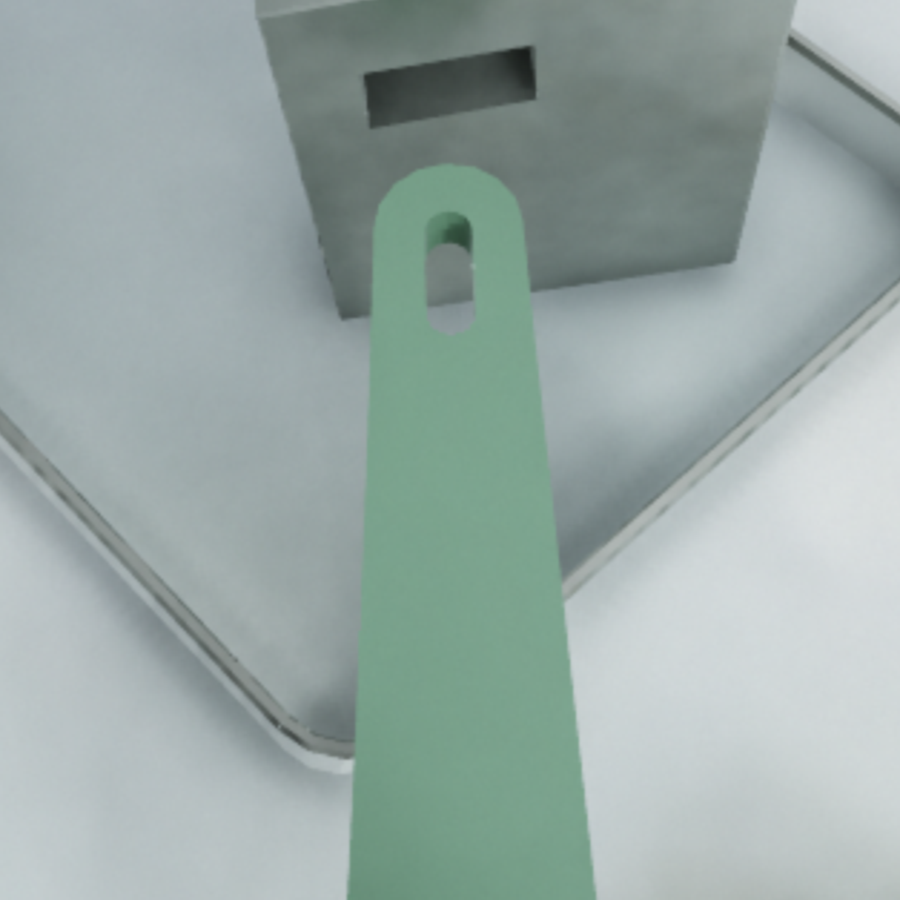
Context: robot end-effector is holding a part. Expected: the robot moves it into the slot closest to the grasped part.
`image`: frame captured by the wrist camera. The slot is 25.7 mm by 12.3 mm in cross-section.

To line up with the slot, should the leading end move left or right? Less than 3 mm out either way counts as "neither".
neither
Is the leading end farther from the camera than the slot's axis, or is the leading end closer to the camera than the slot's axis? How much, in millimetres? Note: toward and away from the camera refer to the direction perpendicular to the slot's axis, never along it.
Farther, 1.5 mm
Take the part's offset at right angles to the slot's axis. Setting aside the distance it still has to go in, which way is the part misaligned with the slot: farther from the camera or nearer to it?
Farther
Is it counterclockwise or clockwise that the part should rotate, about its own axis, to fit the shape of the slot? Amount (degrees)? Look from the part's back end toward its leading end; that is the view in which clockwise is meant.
Counterclockwise, 4°
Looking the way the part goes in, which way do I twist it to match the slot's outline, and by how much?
Counterclockwise, 4°
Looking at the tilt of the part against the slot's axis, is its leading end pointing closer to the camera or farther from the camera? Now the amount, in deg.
Farther, 1°
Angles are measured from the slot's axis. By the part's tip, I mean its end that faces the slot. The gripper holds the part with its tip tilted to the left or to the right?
The tip is tilted to the right.
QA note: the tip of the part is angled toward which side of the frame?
Right
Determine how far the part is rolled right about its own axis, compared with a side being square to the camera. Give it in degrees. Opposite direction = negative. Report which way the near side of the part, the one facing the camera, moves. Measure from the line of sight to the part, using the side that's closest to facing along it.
2
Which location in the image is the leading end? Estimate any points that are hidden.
(445, 181)
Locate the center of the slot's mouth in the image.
(449, 87)
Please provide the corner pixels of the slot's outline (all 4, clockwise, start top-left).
(358, 74), (536, 43), (536, 101), (369, 129)
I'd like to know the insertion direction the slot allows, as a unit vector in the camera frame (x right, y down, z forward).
[-0.06, -0.94, 0.33]
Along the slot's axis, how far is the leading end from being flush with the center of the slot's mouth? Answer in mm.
15.1 mm
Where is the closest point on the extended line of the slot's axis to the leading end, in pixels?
(459, 172)
